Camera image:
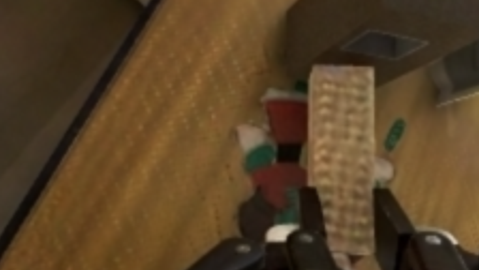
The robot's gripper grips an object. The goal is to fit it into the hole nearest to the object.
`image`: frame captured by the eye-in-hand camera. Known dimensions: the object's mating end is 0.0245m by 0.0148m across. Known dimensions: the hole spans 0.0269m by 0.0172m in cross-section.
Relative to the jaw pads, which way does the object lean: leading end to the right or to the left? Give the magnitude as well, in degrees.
right, 1°
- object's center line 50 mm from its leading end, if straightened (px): (342, 191)
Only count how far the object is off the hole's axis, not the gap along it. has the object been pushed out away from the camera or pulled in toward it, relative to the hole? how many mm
pushed out away from the camera, 7 mm
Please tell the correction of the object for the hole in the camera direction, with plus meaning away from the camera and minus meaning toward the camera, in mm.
-7 mm
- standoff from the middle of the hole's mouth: 7 mm
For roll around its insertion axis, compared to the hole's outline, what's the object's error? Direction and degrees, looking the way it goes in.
Counterclockwise 23°
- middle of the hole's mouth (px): (384, 45)
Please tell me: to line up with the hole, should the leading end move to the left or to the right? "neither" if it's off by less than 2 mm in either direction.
right
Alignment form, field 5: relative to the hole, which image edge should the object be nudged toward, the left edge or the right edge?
Right edge
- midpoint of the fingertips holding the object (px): (340, 209)
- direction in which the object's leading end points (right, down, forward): [0.03, -0.98, 0.17]
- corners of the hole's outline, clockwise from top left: (343, 48), (370, 30), (426, 42), (395, 59)
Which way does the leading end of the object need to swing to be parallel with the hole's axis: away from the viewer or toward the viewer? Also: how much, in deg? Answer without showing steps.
toward, 5°
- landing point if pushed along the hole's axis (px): (339, 57)
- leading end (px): (339, 73)
